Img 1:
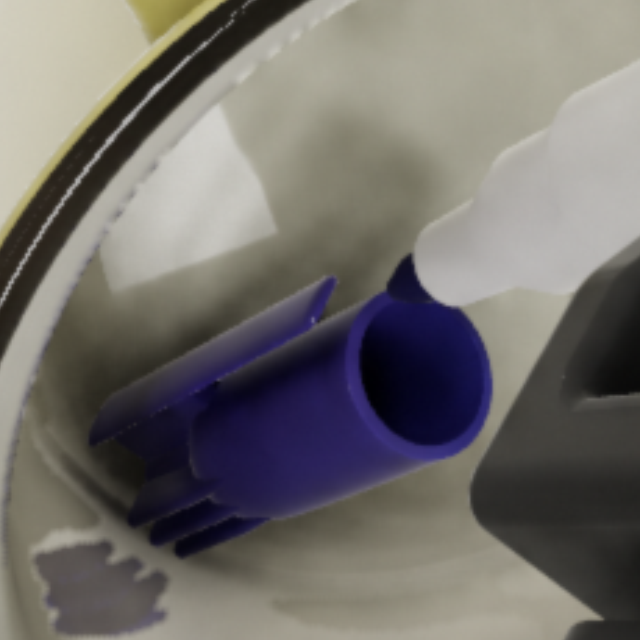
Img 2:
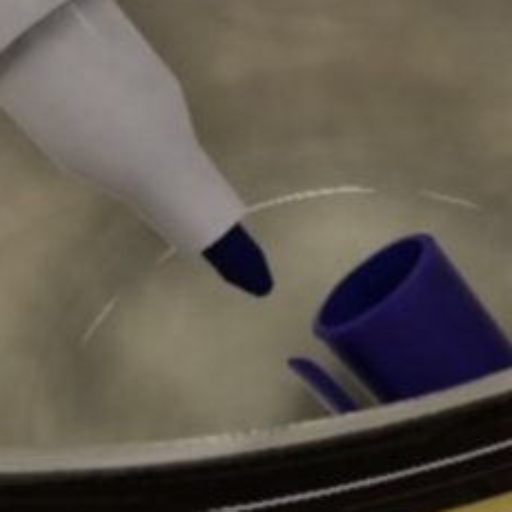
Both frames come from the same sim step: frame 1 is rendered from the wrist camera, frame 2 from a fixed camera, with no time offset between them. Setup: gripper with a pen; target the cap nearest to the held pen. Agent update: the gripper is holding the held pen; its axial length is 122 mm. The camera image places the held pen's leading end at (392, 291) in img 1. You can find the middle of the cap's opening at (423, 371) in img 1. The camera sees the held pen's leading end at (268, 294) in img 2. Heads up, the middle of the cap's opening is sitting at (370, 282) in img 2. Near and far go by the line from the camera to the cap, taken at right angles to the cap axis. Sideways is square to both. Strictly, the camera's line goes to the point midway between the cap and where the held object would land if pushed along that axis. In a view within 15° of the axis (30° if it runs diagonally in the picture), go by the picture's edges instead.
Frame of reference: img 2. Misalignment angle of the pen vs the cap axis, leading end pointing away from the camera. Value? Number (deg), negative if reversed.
-1

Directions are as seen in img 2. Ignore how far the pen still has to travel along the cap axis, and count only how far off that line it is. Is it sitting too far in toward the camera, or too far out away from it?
Too far in toward the camera

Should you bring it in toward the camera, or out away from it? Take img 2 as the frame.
Out away from it

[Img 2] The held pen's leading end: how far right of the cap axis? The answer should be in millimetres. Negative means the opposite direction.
-8.3
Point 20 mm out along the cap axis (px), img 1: (572, 304)
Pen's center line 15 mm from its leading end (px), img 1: (509, 235)
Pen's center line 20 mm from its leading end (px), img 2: (118, 121)
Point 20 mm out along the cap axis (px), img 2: (240, 123)
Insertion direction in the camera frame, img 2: [0.59, 0.72, 0.37]
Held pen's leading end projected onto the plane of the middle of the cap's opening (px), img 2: (313, 344)
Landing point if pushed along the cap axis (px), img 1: (345, 314)

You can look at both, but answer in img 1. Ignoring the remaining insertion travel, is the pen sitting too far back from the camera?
No.
